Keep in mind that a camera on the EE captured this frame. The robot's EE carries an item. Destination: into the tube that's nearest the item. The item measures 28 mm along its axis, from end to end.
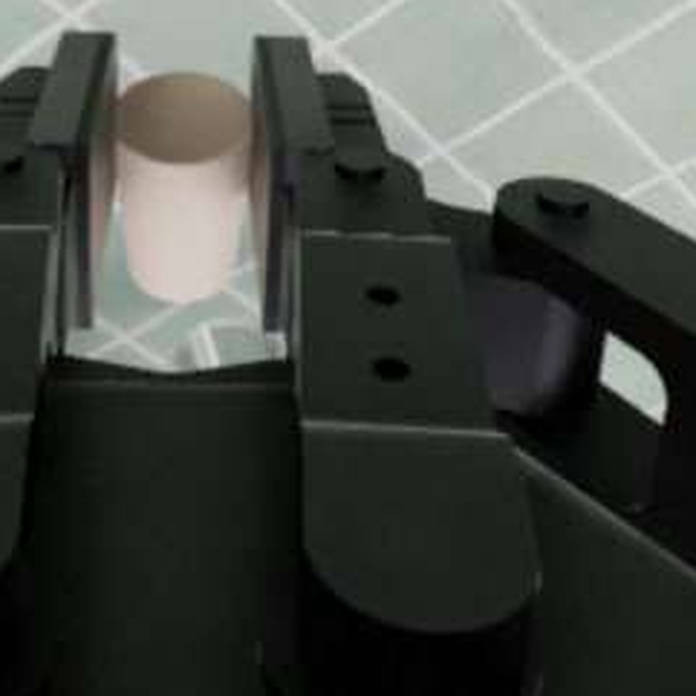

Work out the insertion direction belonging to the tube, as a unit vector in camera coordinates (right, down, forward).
[0.16, 0.74, 0.65]

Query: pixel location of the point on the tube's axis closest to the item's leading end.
[196, 262]

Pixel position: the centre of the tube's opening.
[225, 367]

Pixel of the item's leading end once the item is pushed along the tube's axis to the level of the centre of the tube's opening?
[211, 367]

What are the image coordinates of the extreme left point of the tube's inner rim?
[172, 383]

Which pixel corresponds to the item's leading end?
[181, 263]

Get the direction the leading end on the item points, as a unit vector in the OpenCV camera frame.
[-0.03, 0.79, 0.61]

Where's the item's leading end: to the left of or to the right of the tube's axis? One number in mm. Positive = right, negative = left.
-2.1

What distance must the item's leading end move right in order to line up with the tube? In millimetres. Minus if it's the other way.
2.1

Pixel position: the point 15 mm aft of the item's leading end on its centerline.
[182, 186]

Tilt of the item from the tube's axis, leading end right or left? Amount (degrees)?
12° left

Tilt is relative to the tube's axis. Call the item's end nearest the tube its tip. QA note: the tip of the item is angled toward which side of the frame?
Left

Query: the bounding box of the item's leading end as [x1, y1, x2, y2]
[127, 224, 235, 304]

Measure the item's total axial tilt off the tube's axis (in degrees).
12
